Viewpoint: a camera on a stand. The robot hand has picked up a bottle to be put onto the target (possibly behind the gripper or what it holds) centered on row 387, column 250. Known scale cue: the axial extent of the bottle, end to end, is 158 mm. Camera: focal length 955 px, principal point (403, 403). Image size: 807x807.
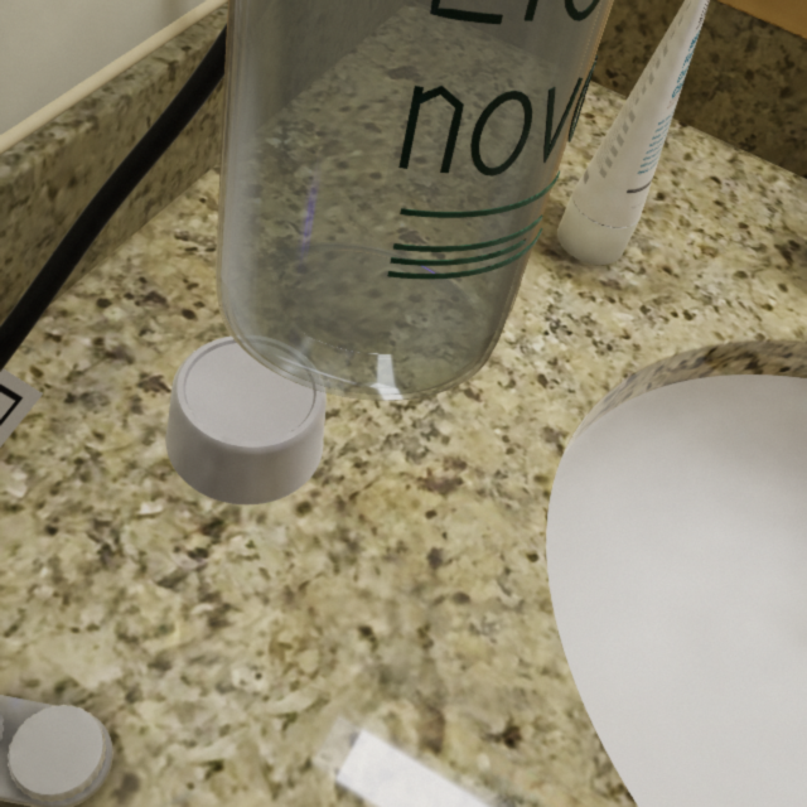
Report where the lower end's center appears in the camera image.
(358, 313)
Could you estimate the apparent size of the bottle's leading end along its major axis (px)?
279 px
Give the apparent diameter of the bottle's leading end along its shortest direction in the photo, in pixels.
163 px
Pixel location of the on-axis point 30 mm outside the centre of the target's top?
(259, 293)
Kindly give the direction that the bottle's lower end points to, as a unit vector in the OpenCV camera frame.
[-0.18, 0.74, 0.64]
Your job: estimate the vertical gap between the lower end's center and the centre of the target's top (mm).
31.5 mm
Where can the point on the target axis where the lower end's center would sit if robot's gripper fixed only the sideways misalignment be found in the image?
(259, 287)
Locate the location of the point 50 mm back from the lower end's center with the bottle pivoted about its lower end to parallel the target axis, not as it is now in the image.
(405, 94)
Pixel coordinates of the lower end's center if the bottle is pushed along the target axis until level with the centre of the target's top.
(337, 410)
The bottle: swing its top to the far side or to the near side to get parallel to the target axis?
near side
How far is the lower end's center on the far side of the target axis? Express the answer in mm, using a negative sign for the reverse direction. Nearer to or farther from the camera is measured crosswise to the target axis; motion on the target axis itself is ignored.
-2.6
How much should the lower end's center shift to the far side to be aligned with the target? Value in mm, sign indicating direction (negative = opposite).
2.6
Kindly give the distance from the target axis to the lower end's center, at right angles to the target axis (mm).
19.9 mm
